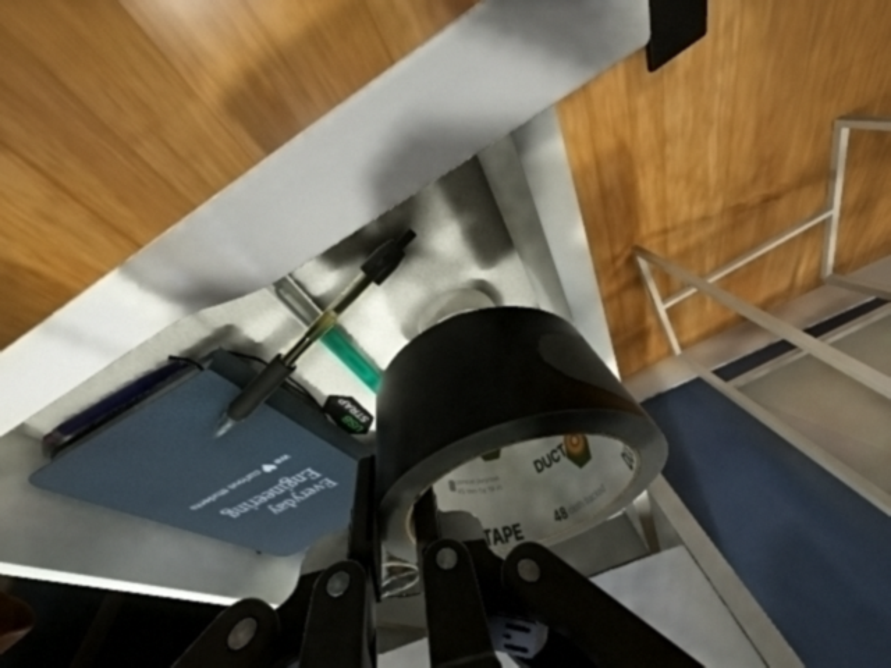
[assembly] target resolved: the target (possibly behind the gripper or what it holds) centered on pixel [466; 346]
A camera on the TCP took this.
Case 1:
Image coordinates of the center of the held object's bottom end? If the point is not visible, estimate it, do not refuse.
(485, 394)
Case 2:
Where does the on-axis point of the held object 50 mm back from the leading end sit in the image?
(525, 507)
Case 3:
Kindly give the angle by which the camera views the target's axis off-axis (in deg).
43°
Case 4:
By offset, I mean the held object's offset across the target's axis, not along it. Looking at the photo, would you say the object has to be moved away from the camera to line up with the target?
Yes
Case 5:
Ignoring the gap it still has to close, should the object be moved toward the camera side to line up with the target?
No
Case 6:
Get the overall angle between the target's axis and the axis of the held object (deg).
1°
